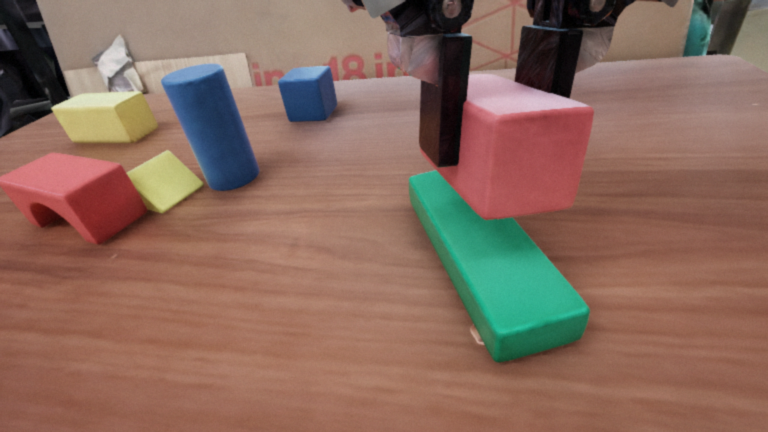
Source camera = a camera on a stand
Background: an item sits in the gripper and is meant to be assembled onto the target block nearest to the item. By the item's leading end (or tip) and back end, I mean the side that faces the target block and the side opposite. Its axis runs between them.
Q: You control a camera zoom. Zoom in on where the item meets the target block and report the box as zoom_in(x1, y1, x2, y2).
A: zoom_in(310, 12, 730, 432)
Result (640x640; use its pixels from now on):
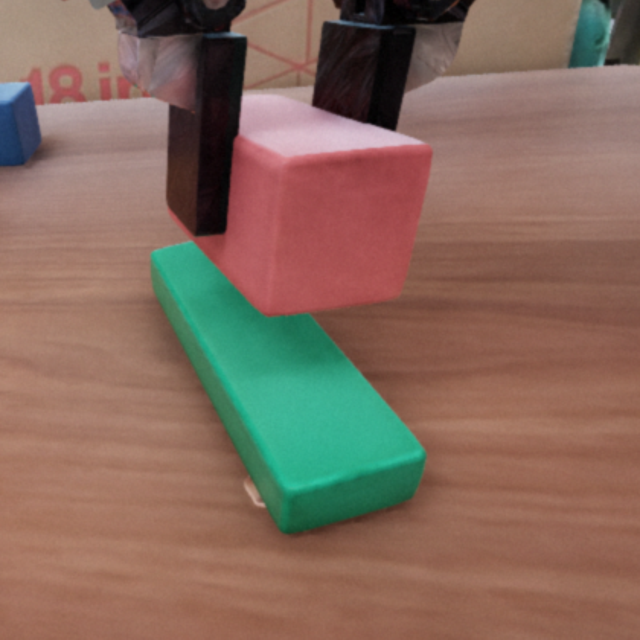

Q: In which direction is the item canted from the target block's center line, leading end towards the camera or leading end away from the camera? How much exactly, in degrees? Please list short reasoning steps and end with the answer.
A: Leading end at [264, 251]
20 mm back along its center line: [273, 164]
If it were straight, that would be at [267, 169]
The difference has a component of 6.4 px away from the camera
At about 1.99 px/mm, that's 6.4 / 1.99 = 3.2 mm
Its back end leans asin(3.2 / 20) = 9° that way, so its leading end points towards the camera
Answer: Towards, 9 deg

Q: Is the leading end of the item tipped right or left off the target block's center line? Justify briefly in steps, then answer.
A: Leading end at [264, 251]
20 mm back along its center line: [273, 164]
If it were straight, that would be at [267, 169]
The difference has a component of 6.0 px right
At about 4.9 px/mm, that's 6.0 / 4.9 = 1.2 mm
Its back end leans asin(1.2 / 20) = 3° that way, so its leading end points left
Answer: Left

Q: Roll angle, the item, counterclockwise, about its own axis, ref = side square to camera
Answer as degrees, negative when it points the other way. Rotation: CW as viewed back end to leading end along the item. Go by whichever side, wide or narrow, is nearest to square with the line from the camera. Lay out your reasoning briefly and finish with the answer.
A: Across its leading end, its midline runs from [204, 258] to [321, 244]
Square to the camera, that would run from [201, 247] to [330, 256]
So it's rolled about 27° counterclockwise
Answer: 27

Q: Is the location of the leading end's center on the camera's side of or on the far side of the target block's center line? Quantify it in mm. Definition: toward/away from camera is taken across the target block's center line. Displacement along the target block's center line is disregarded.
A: Far side, 5.5 mm

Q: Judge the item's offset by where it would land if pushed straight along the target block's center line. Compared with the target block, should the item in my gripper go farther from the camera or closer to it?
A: It should go closer to the camera.

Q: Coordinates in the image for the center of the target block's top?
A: [256, 326]

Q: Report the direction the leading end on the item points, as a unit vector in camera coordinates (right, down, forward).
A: [0.03, 0.88, 0.47]

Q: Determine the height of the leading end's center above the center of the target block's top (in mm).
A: 17.6 mm

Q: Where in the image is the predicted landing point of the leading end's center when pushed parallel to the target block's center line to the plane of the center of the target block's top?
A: [262, 312]
